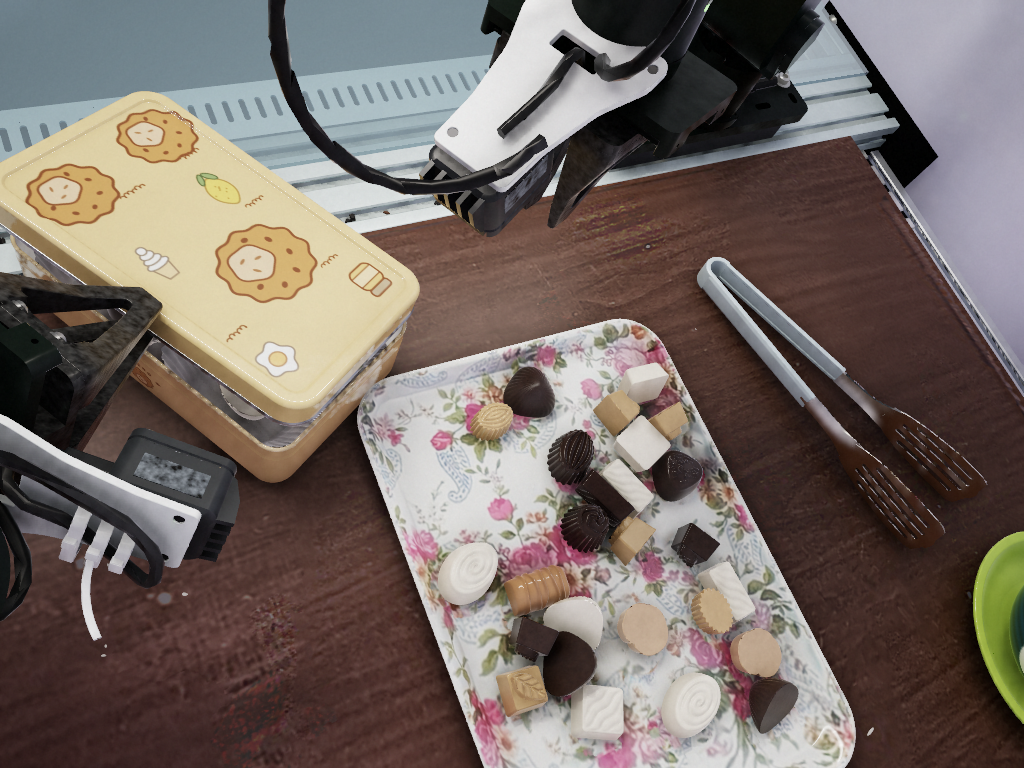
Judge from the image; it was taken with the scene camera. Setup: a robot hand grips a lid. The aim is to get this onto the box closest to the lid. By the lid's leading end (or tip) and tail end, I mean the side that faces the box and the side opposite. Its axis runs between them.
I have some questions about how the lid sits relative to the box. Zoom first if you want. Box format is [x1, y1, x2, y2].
[0, 0, 620, 620]
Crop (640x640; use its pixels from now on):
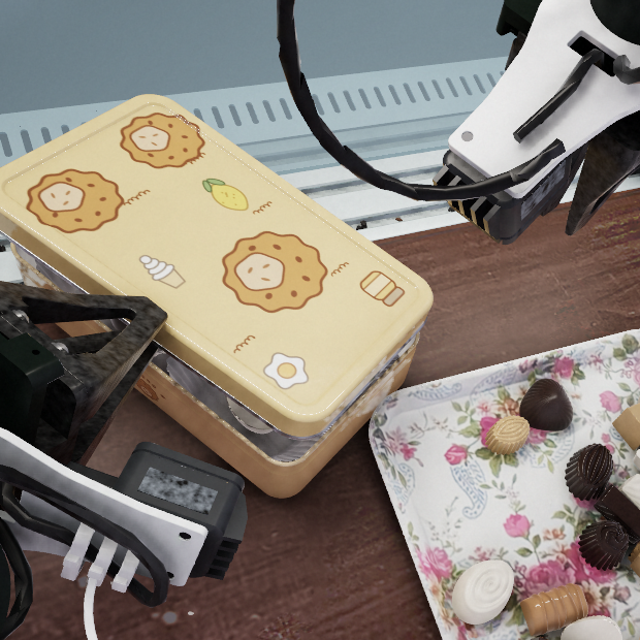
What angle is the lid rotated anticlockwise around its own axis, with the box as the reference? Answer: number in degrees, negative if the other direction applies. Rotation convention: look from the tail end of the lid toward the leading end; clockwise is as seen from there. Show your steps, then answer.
Across its leading end, its midline runs from [66, 153] to [377, 376]
Matched to the box, that would run from [76, 149] to [370, 383]
So it's rolled about 4° anticlockwise
=> 4
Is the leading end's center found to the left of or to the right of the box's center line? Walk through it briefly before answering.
Leading end at [222, 264], box at [224, 289]
Gap along the axis ≈ 21.5 mm
Pushed straight on, it lands at [222, 287]
Its miss has a component of 2.0 px to the left
Scale that way ≈ 2.0 px/mm
Offset = 2.0 / 2.0 = 1.0 mm
=> Left
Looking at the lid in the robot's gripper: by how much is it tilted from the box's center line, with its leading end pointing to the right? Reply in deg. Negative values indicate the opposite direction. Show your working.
Leading end at [222, 264]
10 mm back along its center line: [224, 251]
If it were straight, that would be at [221, 253]
The difference has a component of 2.7 px to the right
At about 2.13 px/mm, that's 2.7 / 2.13 = 1.3 mm
Its tail end leans asin(1.3 / 10) = 7° that way, so its leading end points to the left
=> -7
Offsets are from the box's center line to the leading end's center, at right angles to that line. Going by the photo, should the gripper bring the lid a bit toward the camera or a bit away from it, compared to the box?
A bit toward the camera, 1.1 mm.
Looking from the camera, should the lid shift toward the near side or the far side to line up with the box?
Near side
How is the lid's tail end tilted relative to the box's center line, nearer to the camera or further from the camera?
Further
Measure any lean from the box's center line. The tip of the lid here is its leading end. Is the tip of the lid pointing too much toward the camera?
Yes
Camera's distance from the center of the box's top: 49.2 cm
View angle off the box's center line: 32 deg
